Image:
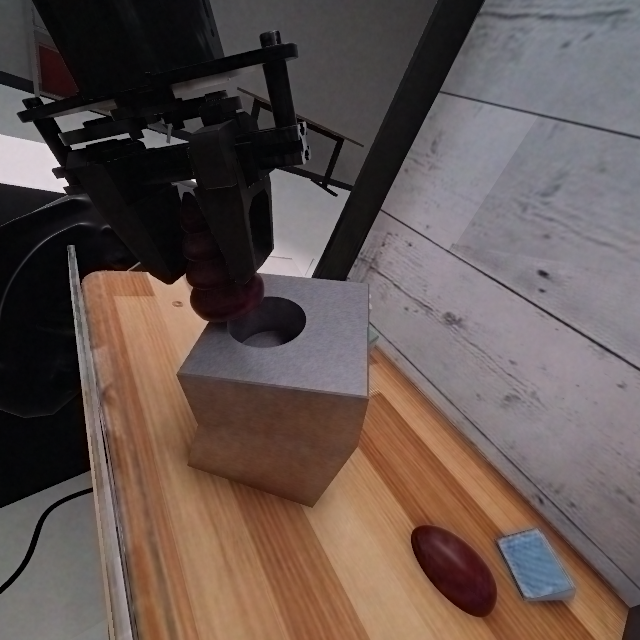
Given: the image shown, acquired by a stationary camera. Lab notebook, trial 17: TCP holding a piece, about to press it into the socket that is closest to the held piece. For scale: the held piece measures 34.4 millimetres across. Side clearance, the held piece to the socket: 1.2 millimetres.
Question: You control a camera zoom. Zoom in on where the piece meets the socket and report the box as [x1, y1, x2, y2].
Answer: [120, 160, 360, 400]
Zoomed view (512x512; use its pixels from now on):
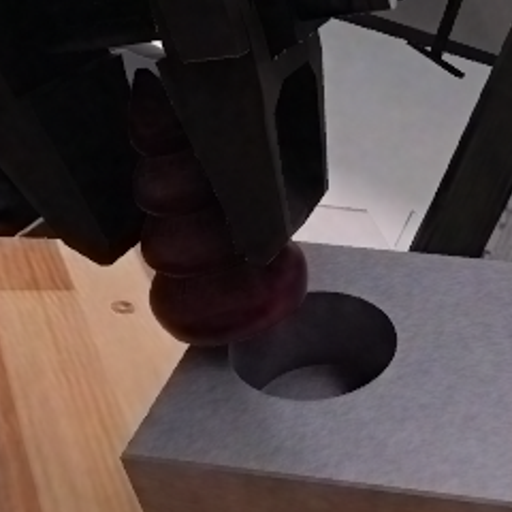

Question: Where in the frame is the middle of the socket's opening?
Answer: (314, 340)

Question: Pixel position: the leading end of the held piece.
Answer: (242, 310)

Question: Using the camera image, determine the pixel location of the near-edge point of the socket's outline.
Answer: (326, 399)

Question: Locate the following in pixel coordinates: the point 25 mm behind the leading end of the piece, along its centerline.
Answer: (199, 208)

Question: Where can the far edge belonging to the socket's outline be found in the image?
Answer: (304, 292)

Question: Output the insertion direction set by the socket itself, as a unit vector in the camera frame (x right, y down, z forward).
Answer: [-0.04, 0.76, 0.65]

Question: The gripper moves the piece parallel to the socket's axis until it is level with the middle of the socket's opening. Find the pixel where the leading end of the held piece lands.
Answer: (244, 321)

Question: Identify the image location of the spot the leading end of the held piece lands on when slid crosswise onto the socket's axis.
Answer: (313, 329)

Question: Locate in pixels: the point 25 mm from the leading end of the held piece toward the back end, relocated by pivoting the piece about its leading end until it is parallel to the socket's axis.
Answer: (223, 211)

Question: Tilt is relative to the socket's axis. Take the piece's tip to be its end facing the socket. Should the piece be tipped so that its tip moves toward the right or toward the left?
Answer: Its tip should move toward the left.

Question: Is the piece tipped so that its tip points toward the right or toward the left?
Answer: Its tip points toward the right.

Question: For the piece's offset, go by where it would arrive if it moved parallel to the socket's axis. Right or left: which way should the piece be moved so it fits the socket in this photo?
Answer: right

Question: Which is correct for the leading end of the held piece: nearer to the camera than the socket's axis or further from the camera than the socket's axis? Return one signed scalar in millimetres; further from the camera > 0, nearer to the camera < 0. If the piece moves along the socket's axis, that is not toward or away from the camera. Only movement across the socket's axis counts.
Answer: 10

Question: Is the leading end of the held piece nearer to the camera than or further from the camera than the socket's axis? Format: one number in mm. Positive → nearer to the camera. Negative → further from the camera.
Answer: -10

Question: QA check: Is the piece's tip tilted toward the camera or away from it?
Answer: The tip is tilted 8° toward the camera.

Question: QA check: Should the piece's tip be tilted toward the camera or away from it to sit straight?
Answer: The tip should be tilted 8° away from the camera.

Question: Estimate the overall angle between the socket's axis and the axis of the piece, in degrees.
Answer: 13
